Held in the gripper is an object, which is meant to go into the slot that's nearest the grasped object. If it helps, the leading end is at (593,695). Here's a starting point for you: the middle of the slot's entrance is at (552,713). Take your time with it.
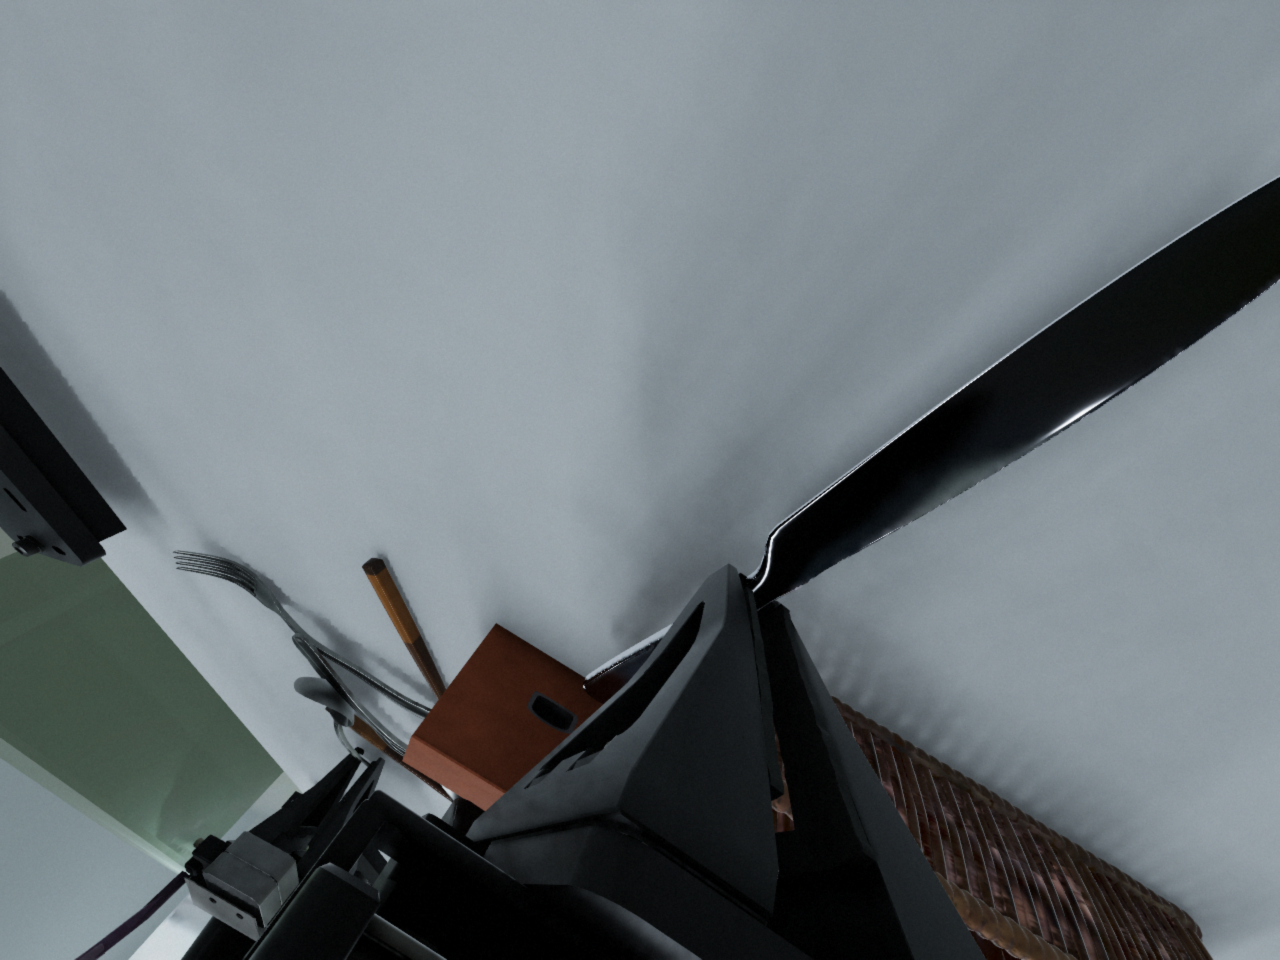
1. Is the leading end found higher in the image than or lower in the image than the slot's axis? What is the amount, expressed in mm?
Lower, 1.9 mm

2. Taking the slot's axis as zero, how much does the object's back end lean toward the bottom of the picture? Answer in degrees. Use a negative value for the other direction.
5

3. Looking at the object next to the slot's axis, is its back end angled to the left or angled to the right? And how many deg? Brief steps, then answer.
Leading end at (593,695)
50 mm back along its center line: (656,654)
If it were straight, that would be at (645,639)
The difference has a component of 11.1 px to the right
At about 2.58 px/mm, that's 11.1 / 2.58 = 4.3 mm
Its back end leans asin(4.3 / 50) = 5° that way, so its leading end points to the left
Final answer: Right, 5°

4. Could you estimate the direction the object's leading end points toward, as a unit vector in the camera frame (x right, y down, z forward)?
[-0.51, 0.60, 0.62]

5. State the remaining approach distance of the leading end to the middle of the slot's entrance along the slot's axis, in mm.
30.1 mm

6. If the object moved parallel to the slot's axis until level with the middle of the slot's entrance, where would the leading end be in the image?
(569,721)
